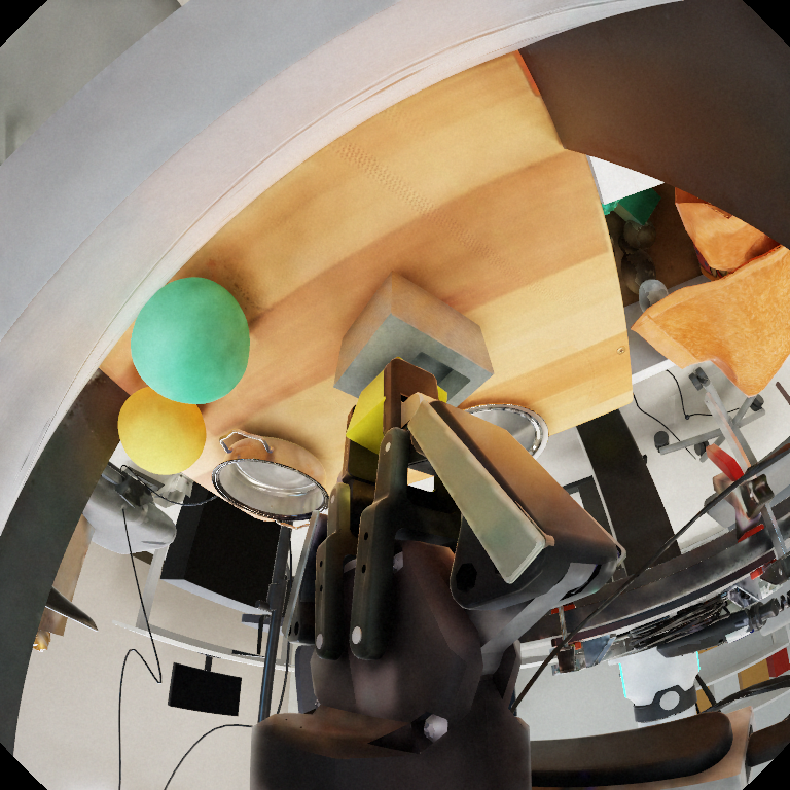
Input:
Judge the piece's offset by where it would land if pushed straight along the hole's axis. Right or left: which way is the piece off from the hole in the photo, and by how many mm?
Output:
Left, 11.4 mm

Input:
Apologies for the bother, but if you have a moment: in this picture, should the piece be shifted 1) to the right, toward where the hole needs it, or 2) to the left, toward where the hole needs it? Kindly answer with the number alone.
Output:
1

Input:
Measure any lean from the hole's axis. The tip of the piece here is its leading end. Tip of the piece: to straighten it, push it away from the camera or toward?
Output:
Toward

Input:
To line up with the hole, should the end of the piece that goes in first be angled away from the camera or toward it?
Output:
toward

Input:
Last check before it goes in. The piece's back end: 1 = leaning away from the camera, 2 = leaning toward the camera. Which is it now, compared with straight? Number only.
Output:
2

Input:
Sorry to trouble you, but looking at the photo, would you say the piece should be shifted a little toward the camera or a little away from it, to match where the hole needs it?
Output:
away

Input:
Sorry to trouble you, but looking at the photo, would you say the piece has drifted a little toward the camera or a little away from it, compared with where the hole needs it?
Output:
toward

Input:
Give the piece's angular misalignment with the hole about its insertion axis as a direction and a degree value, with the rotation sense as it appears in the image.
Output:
clockwise 3.2 deg

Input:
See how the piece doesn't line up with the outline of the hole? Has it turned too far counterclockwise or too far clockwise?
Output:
clockwise

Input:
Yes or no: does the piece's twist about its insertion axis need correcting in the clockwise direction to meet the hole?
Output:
No

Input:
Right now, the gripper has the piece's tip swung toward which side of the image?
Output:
Right

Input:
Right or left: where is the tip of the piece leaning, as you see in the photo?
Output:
right

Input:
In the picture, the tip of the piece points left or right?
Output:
right
